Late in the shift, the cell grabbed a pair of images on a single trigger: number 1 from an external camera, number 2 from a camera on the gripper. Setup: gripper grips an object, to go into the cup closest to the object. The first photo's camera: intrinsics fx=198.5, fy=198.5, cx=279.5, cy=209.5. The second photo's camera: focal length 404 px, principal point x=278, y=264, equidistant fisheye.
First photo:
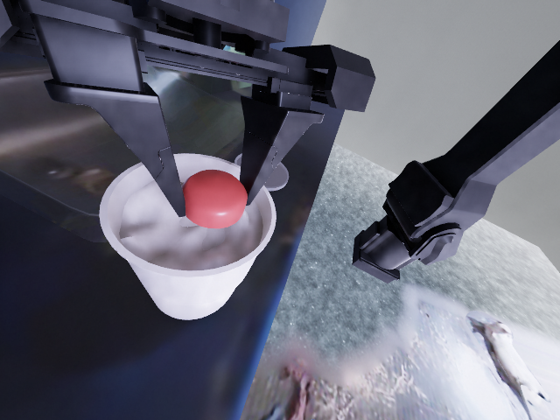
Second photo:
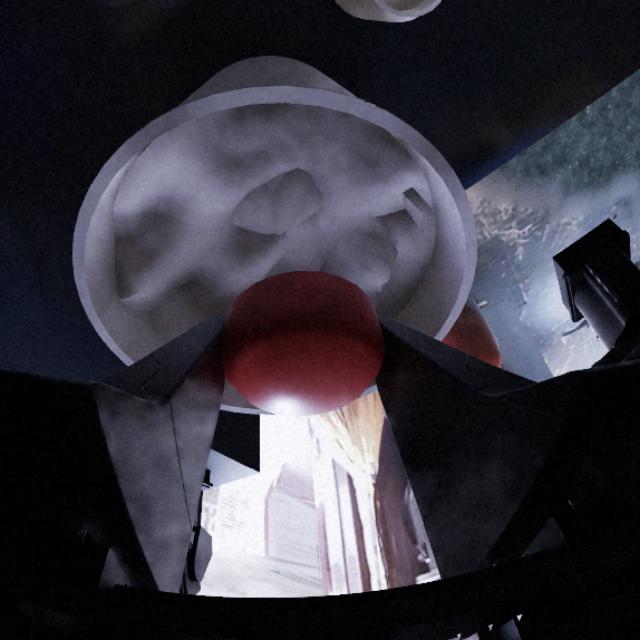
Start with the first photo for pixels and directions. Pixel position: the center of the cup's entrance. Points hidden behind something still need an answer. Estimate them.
x=201, y=201
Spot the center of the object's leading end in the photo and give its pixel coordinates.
x=214, y=204
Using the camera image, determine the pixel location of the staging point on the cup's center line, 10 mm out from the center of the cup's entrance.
x=202, y=191
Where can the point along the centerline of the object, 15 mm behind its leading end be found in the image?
x=216, y=189
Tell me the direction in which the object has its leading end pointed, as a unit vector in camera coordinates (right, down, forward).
[-0.32, 0.63, 0.71]
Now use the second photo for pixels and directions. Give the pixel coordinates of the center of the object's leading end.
x=300, y=330
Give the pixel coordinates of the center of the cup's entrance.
x=277, y=301
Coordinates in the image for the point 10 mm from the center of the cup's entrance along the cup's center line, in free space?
x=278, y=328
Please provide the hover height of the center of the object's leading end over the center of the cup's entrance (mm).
4 mm
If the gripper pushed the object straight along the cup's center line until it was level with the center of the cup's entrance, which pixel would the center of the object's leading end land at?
x=299, y=321
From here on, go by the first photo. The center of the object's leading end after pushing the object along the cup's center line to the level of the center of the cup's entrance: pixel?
x=214, y=207
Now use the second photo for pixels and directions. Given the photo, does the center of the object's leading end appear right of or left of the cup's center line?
Right
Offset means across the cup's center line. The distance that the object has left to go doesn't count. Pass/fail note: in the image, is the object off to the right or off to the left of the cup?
Off to the right
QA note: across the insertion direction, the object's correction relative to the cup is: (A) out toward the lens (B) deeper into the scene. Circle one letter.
A
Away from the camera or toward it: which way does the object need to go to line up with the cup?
toward
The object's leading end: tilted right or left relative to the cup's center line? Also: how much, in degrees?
Right, 1 degree
